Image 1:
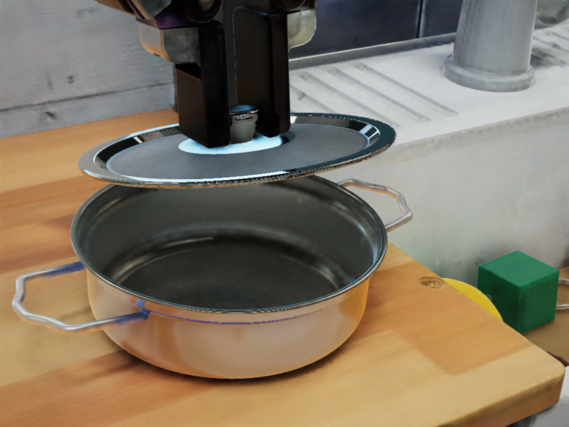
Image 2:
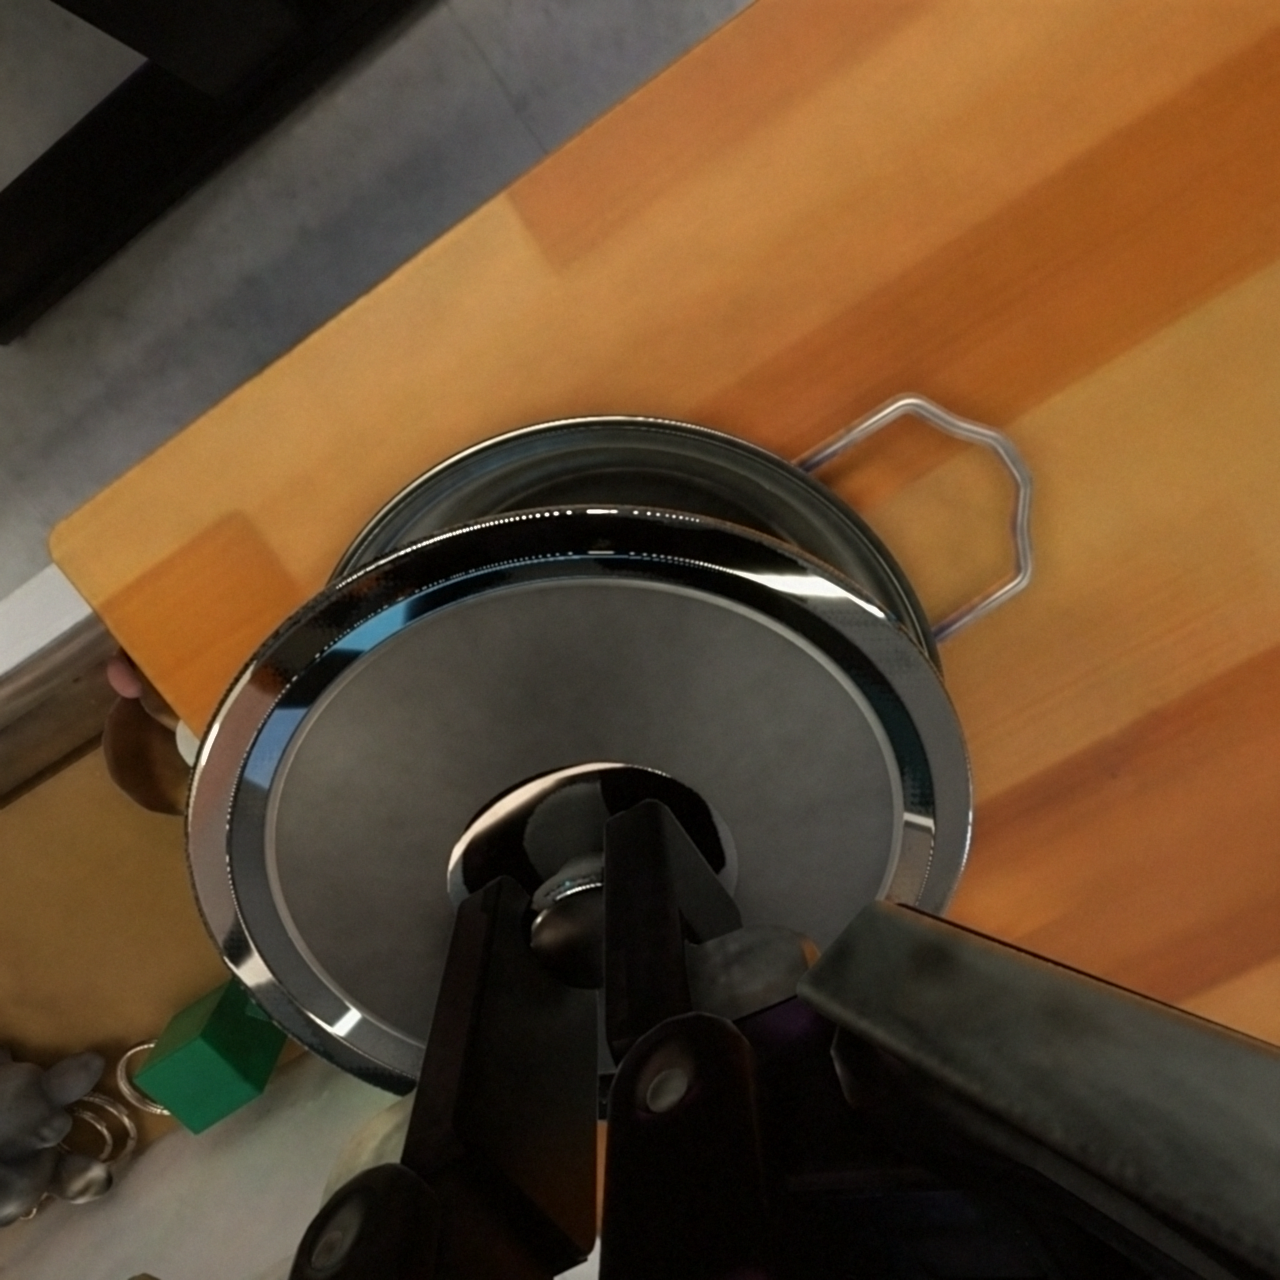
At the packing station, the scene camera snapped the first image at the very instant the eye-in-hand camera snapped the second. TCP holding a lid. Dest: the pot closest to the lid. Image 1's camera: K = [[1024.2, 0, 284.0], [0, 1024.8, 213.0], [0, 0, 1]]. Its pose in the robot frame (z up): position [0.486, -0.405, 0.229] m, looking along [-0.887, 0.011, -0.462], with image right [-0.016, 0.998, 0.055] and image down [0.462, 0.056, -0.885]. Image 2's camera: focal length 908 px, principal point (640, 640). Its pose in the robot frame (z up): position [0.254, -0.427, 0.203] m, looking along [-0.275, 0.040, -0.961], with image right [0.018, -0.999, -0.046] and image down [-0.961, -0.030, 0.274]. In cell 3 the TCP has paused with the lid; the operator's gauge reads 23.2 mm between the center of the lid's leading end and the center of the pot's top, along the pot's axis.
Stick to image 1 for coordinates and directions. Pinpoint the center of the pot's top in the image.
(230, 226)

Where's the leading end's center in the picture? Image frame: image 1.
(238, 152)

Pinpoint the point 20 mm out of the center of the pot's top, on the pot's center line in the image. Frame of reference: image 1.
(232, 169)

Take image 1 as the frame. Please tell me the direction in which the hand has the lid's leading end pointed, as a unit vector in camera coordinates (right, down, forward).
[0.08, 0.96, 0.27]

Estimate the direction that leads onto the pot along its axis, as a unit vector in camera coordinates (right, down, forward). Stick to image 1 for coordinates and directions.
[-0.05, 0.89, 0.46]

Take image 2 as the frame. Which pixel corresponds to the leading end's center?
(594, 860)

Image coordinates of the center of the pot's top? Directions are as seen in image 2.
(616, 750)

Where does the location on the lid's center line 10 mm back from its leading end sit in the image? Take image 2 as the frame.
(597, 916)

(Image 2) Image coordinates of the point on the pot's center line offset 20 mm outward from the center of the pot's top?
(606, 809)

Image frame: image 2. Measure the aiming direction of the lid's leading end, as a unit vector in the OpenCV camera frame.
[-0.09, -0.47, 0.88]

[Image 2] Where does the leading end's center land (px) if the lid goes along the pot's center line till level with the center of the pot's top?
(608, 784)

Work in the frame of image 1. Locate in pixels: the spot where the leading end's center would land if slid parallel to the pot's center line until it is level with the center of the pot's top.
(235, 218)

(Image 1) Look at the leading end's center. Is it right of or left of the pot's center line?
Right

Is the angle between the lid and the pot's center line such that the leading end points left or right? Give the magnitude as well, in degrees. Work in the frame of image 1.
Right, 7°

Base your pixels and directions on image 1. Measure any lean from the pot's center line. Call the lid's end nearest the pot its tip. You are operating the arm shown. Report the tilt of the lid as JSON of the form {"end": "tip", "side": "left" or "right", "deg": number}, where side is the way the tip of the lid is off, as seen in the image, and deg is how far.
{"end": "tip", "side": "right", "deg": 7}

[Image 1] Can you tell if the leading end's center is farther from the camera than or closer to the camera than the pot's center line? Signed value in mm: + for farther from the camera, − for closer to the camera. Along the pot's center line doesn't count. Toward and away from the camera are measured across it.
5.7

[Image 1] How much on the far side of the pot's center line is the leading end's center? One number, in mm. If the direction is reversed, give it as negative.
5.7

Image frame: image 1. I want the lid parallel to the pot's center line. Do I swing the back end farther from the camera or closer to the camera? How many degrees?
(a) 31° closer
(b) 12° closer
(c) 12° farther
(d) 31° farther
b

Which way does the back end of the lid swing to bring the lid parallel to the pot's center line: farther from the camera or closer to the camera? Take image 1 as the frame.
Closer

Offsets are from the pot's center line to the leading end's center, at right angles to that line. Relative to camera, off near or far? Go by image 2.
Far

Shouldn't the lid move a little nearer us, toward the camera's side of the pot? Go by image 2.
Yes
